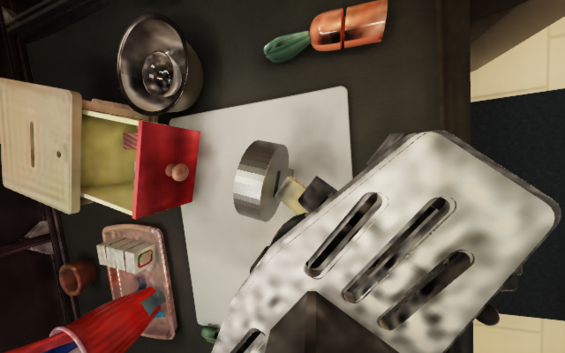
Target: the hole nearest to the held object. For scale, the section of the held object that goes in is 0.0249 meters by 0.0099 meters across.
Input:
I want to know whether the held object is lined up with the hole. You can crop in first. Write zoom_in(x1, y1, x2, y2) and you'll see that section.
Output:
zoom_in(240, 150, 340, 250)
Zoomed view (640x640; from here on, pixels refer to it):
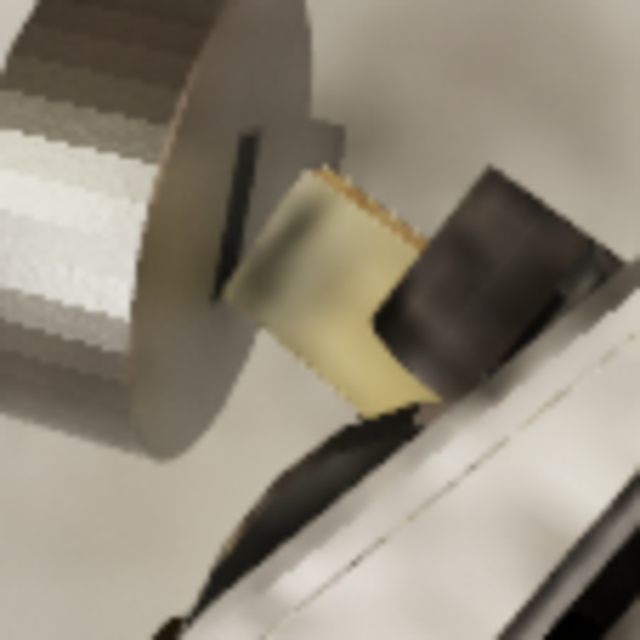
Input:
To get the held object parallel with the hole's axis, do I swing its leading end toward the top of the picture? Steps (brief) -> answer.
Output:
Leading end at (273, 228)
10 mm back along its center line: (323, 267)
If it were straight, that would be at (335, 243)
The difference has a component of 26.5 px toward the bottom of the picture
At about 6.5 px/mm, that's 26.5 / 6.5 = 4.1 mm
Its tail end leans asin(4.1 / 10) = 24° that way, so its leading end points toward the top of the picture
Answer: no
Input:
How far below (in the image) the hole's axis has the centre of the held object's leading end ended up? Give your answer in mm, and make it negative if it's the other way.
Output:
0.6
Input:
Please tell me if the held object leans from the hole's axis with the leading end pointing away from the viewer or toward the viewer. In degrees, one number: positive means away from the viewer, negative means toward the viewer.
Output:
2
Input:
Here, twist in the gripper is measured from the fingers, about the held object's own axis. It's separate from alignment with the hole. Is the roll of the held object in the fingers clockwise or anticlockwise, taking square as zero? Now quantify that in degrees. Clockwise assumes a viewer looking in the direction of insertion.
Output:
0 degrees
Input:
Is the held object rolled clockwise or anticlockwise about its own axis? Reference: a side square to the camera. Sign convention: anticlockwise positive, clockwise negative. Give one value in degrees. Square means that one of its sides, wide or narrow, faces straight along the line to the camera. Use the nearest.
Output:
18
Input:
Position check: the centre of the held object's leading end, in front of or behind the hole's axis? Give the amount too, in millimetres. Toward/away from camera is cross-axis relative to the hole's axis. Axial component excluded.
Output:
Unclear from this view: probably between 2.0 mm in front and 12.0 mm behind. I'd look again from closer, or from another side.
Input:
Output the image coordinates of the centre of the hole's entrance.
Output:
(236, 215)
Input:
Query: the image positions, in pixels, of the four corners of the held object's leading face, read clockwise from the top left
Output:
(304, 166), (327, 164), (245, 285), (219, 293)
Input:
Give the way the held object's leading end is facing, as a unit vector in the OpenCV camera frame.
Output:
[-0.76, -0.59, 0.28]
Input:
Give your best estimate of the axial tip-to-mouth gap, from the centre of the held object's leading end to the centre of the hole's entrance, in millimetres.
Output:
5.1
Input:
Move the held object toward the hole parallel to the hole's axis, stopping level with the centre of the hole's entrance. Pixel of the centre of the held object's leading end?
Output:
(243, 221)
